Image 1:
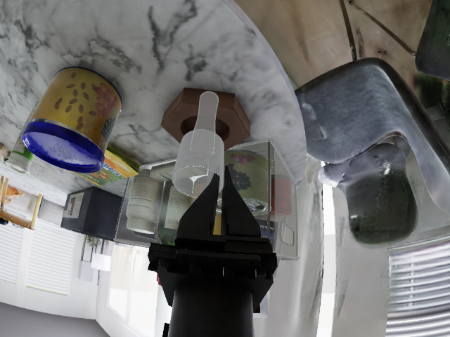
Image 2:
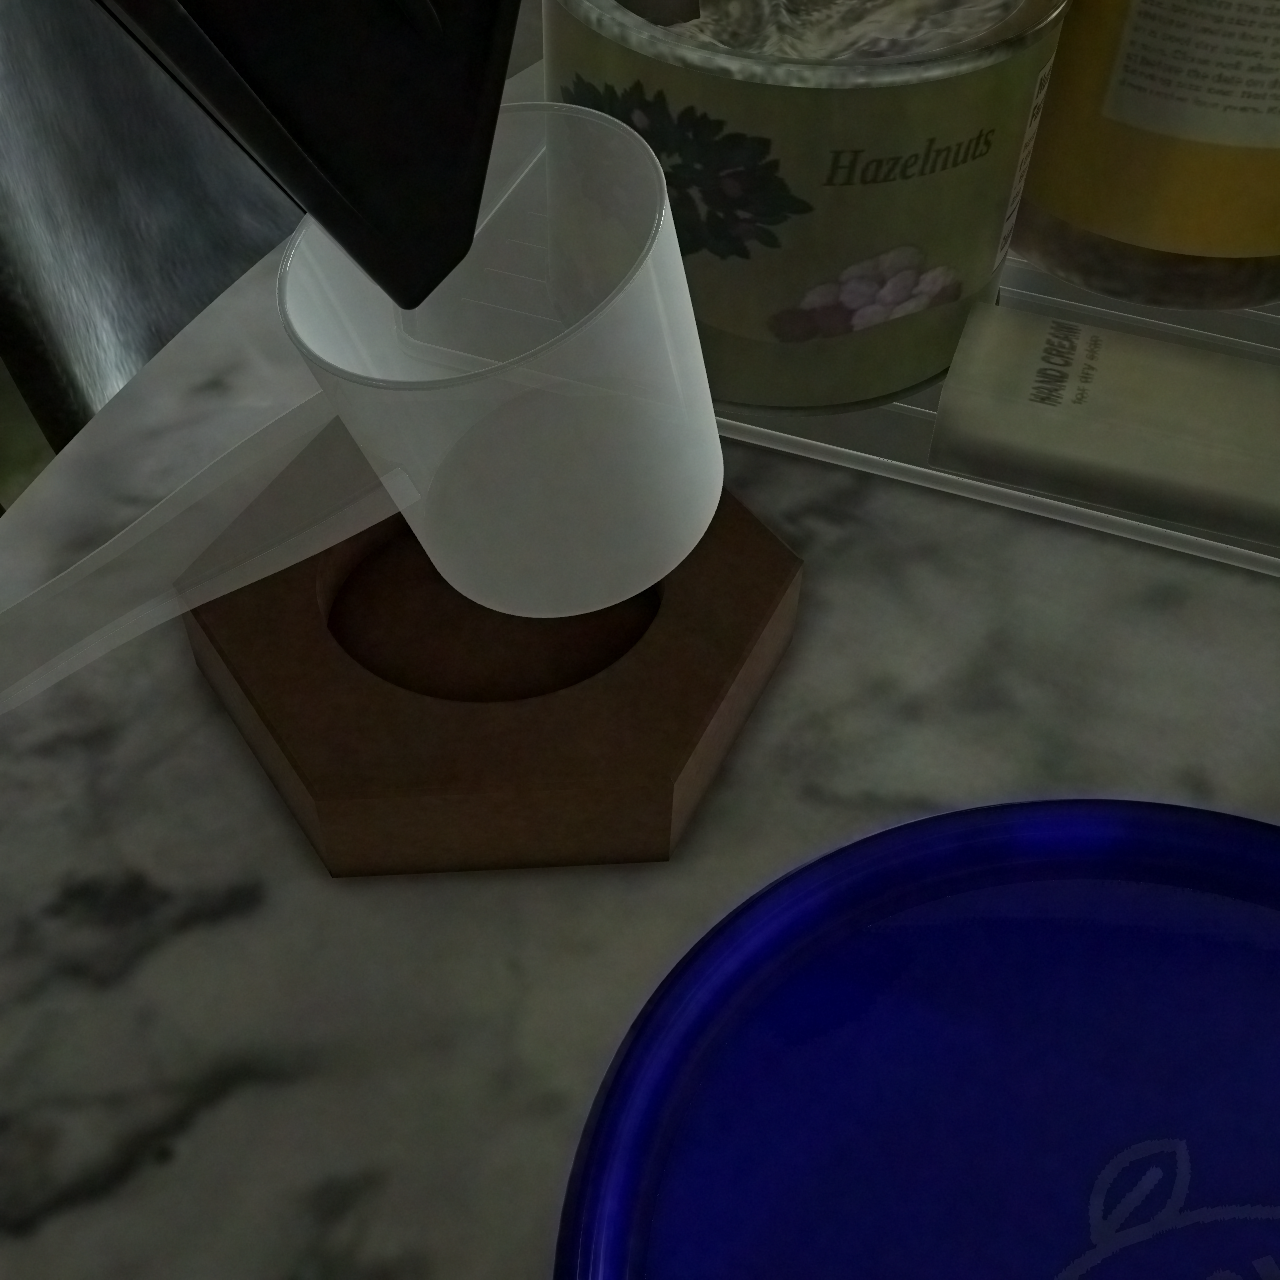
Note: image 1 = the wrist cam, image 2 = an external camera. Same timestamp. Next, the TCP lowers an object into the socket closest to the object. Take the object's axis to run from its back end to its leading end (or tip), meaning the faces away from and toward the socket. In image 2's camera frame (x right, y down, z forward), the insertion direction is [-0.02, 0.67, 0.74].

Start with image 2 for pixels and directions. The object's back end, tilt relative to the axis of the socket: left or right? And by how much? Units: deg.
Left, 14°
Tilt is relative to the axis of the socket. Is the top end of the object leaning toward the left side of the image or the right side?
Left side
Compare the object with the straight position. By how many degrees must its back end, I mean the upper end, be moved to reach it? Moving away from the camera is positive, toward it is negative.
+7°
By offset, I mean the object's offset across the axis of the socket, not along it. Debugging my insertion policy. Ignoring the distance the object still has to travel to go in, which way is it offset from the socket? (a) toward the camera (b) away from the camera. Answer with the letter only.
b
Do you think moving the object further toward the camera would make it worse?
No
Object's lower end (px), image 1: [202, 144]
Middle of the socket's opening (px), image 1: [205, 131]
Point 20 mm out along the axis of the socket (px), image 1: [202, 148]
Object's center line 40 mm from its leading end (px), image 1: [198, 176]
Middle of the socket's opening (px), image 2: [492, 569]
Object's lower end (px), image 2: [572, 495]
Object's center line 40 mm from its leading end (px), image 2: [491, 286]
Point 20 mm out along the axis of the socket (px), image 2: [485, 462]
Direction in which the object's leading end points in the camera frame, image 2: [0.21, 0.54, 0.81]
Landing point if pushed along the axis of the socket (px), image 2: [573, 538]
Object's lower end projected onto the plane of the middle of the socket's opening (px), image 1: [203, 137]
